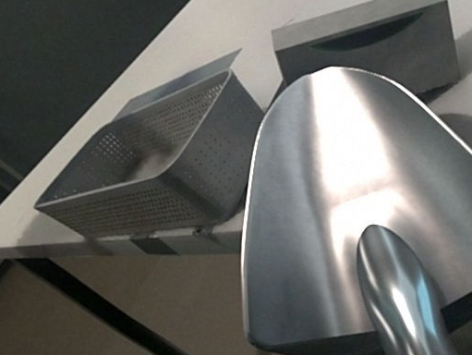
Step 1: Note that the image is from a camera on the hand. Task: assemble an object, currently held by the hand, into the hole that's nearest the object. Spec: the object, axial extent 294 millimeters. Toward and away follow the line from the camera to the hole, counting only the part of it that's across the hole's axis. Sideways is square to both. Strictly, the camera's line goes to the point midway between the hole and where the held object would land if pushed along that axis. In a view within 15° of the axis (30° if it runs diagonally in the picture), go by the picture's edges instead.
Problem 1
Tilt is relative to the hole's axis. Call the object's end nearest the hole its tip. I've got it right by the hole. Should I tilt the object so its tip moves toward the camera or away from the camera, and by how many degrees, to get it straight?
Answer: Tip away from the camera, 1.7°
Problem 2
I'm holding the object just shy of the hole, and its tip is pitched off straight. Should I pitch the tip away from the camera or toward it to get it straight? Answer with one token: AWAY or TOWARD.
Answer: AWAY
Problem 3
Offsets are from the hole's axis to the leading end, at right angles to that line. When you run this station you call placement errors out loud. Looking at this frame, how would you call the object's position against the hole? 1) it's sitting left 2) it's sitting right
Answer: 1
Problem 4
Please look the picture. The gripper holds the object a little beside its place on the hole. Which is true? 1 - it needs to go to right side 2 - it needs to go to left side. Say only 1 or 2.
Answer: 1
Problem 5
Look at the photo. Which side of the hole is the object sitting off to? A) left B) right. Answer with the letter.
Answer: A
